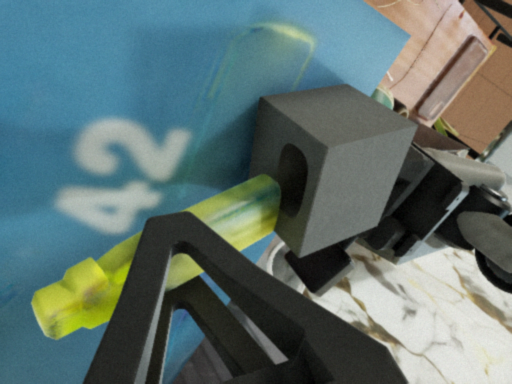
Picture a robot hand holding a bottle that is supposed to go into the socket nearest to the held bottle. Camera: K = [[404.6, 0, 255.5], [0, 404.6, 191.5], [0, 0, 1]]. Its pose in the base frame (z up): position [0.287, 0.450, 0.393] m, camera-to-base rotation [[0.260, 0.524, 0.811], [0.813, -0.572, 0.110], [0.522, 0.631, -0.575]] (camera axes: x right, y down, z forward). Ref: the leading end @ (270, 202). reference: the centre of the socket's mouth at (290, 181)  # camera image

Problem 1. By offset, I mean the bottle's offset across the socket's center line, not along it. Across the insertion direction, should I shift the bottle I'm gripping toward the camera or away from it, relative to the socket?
I should shift it toward the camera.

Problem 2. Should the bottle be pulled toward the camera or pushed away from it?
pulled

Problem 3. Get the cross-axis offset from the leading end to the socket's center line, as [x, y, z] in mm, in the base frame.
[-12.9, 7.2, 5.4]

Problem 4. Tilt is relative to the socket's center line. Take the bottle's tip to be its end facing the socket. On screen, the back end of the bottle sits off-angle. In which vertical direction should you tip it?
Up

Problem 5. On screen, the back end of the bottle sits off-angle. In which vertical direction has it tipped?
Down

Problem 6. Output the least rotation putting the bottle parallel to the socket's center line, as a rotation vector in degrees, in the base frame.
[9, -5, 1]

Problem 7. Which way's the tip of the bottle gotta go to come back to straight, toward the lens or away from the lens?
Toward

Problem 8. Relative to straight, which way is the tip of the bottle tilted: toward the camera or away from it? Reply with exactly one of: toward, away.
away

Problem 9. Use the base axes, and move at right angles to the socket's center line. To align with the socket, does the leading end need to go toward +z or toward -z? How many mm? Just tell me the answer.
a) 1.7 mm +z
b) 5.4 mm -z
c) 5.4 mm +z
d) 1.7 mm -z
c

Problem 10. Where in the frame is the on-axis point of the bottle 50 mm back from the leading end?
(166, 255)

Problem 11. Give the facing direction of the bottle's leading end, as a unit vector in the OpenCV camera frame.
[0.72, -0.34, 0.60]
